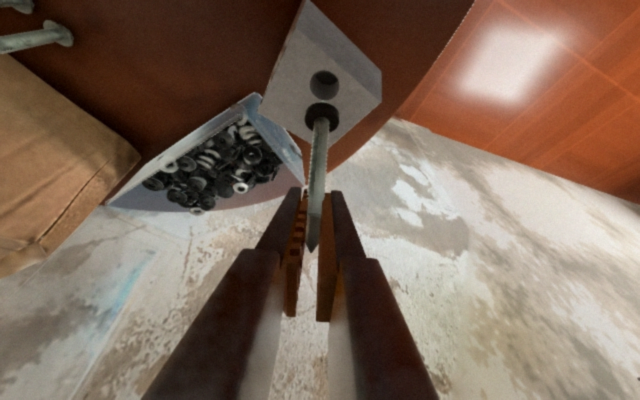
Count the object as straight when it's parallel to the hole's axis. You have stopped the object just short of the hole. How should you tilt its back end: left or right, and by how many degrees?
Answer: Left, 5°
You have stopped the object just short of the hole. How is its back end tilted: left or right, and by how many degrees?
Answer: Right, 5°
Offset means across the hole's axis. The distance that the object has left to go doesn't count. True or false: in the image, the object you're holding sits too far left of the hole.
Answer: False
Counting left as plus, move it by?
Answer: 1.4 mm
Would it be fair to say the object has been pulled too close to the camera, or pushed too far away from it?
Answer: pulled
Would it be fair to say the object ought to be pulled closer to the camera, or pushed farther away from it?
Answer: pushed
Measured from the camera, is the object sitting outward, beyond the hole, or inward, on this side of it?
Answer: Inward
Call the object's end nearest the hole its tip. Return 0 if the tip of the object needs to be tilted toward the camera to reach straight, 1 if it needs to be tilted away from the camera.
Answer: 1
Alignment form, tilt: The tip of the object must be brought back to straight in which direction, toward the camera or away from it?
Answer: The tip must be brought back 7° away from the camera.
